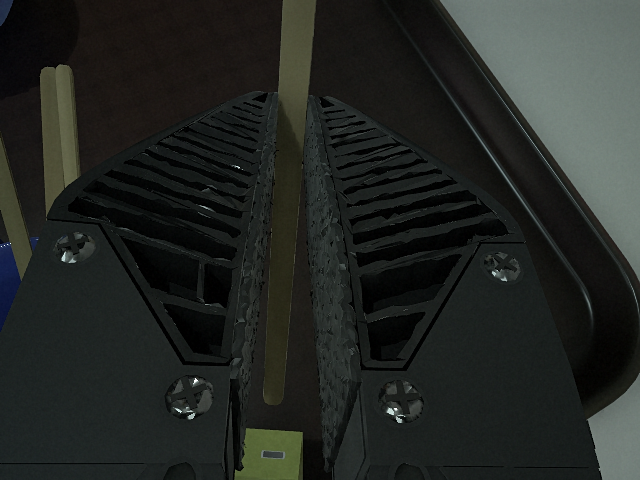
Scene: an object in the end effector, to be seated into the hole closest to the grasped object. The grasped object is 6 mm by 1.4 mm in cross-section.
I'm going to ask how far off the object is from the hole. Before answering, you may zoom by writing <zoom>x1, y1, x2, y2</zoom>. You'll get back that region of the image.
<zoom>220, 310, 390, 480</zoom>
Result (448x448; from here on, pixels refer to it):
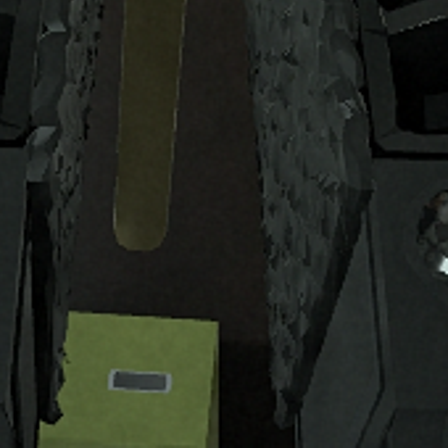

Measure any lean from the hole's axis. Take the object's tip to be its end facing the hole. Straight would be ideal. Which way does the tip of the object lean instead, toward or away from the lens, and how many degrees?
Toward the lens, 4.6°

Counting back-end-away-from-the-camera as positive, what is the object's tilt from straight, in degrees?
4.6 degrees

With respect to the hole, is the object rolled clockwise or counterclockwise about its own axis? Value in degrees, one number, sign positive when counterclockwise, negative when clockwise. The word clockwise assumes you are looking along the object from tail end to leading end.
1.5

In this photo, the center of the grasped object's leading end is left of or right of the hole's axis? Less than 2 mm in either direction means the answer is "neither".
neither

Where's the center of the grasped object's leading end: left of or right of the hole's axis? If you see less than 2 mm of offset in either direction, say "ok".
ok

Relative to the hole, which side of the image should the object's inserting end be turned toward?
Right

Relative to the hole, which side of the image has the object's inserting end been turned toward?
Left

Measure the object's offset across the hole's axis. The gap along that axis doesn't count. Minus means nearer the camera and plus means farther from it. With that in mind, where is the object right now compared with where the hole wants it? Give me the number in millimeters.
+2 mm

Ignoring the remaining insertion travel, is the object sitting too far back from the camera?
Yes.

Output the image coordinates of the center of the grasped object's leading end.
(139, 246)

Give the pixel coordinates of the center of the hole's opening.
(139, 381)

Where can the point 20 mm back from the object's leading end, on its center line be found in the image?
(147, 125)

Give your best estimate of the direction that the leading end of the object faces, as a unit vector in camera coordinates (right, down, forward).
[-0.09, 0.82, 0.57]

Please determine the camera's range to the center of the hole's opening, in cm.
18.9 cm

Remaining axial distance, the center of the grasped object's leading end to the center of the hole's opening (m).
0.028 m

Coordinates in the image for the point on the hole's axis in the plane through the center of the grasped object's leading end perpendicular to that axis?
(131, 258)

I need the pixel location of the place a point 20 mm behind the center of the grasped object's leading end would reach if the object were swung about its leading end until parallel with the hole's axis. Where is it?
(132, 137)

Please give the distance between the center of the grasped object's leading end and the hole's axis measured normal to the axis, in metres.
0.002
